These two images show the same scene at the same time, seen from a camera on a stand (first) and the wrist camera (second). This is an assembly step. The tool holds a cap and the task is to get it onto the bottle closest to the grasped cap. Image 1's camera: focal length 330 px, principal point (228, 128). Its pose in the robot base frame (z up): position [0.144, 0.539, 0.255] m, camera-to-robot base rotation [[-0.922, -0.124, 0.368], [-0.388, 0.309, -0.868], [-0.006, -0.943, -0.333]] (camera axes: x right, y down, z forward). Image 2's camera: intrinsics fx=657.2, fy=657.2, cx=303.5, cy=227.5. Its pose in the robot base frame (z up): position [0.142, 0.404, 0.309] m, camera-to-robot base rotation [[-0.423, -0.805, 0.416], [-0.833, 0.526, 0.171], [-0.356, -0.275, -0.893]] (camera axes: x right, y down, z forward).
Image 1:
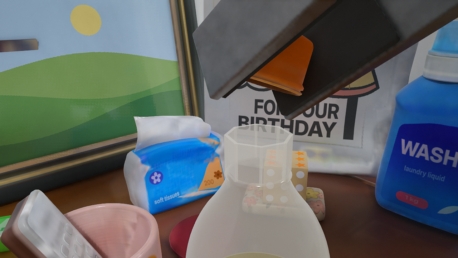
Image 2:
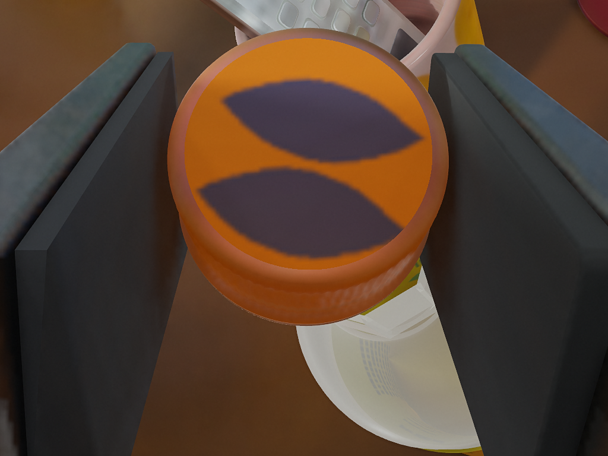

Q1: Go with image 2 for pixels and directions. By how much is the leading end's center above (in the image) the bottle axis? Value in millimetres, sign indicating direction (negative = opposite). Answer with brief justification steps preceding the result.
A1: Leading end at (305, 203), bottle at (356, 240)
Gap along the axis ≈ 21.3 mm
Pushed straight on, it lands at (350, 242)
Its miss has a component of 2.0 px toward the bottom of the picture
Scale that way ≈ 5.77 px/mm
Offset = 2.0 / 5.77 = 0.3 mm
Final answer: -0.3

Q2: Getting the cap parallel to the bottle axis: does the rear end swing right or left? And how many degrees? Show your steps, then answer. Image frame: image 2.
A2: Leading end at (305, 203)
10 mm back along its center line: (306, 178)
If it were straight, that would be at (276, 178)
The difference has a component of 28.1 px right
At about 7.57 px/mm, that's 28.1 / 7.57 = 3.7 mm
Its rear end leans asin(3.7 / 10) = 22° that way, so its leading end points left
Final answer: Left, 22 degrees
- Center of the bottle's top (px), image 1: (258, 134)
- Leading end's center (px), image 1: (258, 83)
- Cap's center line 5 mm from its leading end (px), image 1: (262, 71)
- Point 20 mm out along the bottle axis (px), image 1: (260, 86)
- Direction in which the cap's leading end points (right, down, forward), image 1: [-0.30, 0.95, 0.11]
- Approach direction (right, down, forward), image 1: [0.01, 0.94, 0.33]
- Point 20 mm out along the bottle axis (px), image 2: (315, 203)
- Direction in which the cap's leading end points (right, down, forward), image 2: [-0.02, 0.26, 0.96]
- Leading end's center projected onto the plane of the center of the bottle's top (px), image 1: (257, 134)
